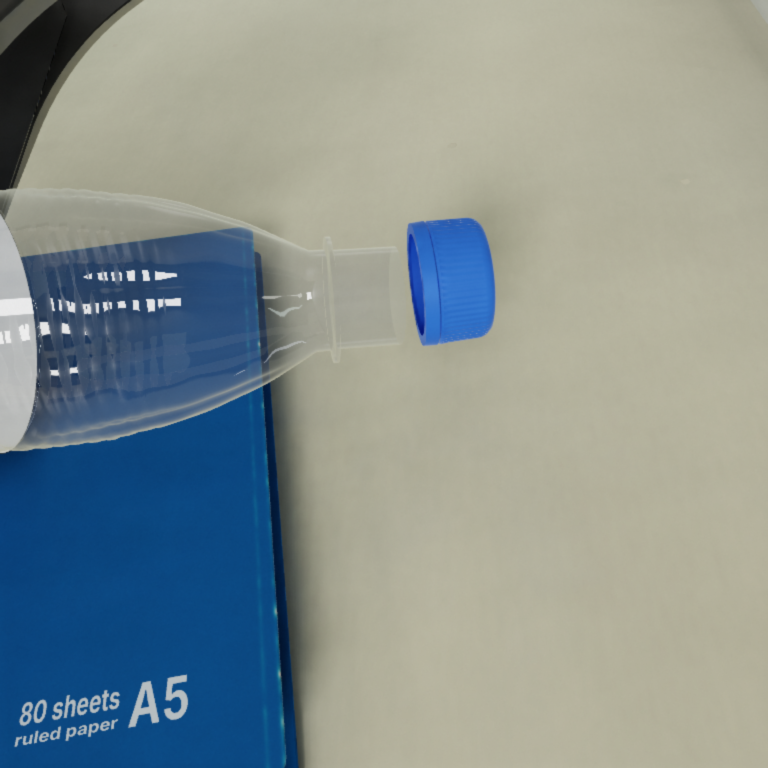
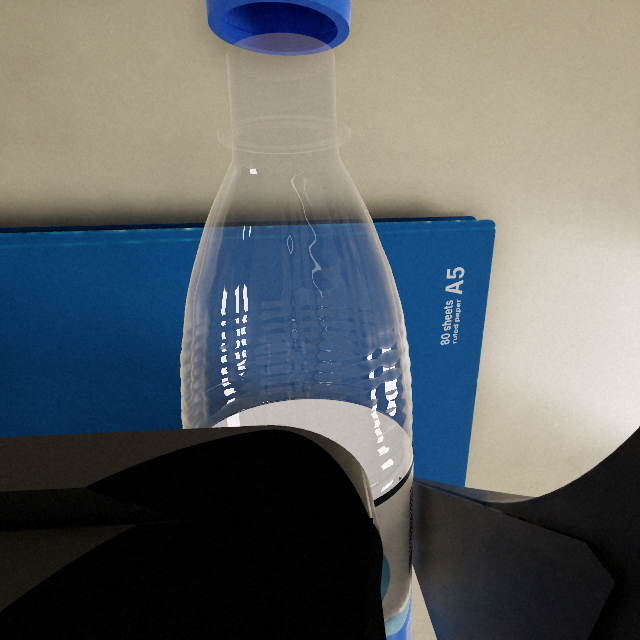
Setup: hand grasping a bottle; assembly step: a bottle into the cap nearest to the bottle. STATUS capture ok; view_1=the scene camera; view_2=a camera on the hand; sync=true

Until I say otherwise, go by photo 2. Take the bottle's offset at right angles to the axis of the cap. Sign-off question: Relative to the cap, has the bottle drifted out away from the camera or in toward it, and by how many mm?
Out away from the camera, 2.1 mm
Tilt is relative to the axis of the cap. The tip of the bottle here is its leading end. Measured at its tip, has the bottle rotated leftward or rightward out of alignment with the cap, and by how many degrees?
Leftward, 3°
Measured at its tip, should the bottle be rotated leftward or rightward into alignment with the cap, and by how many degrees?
Rightward, 3°
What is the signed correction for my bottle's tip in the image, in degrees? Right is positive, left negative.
3°
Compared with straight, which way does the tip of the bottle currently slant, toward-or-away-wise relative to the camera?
Away from the camera
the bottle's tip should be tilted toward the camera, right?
yes
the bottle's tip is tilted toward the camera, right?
no
